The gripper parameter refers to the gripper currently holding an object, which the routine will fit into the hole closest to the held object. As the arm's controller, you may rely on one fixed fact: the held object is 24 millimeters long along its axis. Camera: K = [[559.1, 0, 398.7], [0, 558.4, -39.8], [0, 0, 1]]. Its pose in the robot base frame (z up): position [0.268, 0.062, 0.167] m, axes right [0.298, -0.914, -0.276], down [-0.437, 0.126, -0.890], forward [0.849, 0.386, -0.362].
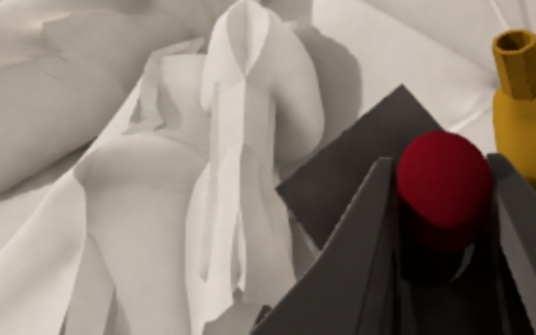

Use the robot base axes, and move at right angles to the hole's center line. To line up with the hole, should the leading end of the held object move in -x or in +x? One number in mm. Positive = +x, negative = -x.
-5
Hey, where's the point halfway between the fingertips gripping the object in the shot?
(440, 181)
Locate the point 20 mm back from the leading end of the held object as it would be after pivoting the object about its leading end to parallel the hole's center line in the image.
(454, 178)
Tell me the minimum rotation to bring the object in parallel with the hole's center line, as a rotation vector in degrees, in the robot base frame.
[0, 2, 1]
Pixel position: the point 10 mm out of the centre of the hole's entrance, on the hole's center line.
(428, 222)
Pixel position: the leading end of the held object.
(442, 201)
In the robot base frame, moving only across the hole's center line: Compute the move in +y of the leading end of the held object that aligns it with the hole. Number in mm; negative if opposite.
3
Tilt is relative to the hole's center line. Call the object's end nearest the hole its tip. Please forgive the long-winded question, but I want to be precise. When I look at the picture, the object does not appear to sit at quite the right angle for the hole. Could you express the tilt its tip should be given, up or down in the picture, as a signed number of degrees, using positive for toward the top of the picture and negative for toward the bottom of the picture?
-2°
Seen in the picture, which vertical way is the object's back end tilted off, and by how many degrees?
Down, 2°
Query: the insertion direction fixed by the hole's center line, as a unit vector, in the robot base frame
[0.46, 0.43, -0.78]
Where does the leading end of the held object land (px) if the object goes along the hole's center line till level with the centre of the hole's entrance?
(440, 204)
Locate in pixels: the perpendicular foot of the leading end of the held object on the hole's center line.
(425, 227)
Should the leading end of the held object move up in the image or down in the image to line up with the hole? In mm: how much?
down, 5 mm
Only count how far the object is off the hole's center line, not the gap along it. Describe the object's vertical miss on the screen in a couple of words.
Too far up
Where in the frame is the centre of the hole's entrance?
(424, 230)
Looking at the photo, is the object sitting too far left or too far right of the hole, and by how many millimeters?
Too far right, 3 mm
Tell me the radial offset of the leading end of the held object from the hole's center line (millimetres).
6 mm
